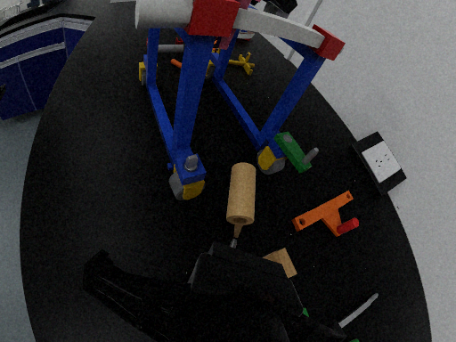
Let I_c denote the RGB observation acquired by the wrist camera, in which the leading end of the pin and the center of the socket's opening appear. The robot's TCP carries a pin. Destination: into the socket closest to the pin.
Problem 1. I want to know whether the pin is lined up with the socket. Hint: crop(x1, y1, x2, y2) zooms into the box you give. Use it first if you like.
crop(180, 170, 280, 270)
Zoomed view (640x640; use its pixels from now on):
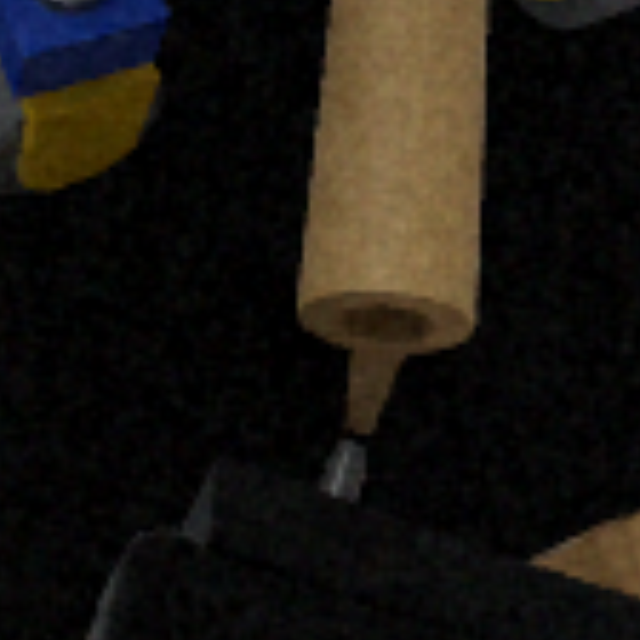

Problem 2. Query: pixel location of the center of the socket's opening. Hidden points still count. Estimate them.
(385, 324)

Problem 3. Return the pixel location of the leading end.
(352, 444)

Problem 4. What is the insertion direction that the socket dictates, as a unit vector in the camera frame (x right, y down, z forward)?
[0.10, -0.82, 0.57]

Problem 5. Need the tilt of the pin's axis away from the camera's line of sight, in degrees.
73

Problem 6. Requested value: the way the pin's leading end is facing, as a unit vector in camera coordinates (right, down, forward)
[0.30, -0.76, 0.57]

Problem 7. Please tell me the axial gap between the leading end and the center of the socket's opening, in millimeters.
18.0

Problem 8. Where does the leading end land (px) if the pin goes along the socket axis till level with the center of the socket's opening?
(362, 335)

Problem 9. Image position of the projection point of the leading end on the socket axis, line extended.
(375, 436)

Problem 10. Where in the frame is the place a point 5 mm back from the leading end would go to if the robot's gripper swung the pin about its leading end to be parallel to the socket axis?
(349, 476)

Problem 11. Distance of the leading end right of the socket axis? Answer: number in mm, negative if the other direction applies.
-3.3

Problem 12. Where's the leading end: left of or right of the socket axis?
Left

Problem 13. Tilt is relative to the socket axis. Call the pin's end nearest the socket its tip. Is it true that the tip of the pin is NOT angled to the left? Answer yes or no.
yes

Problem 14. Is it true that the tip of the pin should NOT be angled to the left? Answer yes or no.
no

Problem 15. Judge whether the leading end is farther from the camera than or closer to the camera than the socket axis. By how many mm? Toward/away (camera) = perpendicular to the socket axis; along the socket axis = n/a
Can't tell exactly from this view: probably between 0.0 mm and 11.0 mm farther. A closer look or another angle would help.

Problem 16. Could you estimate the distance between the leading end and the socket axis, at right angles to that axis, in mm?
6.7
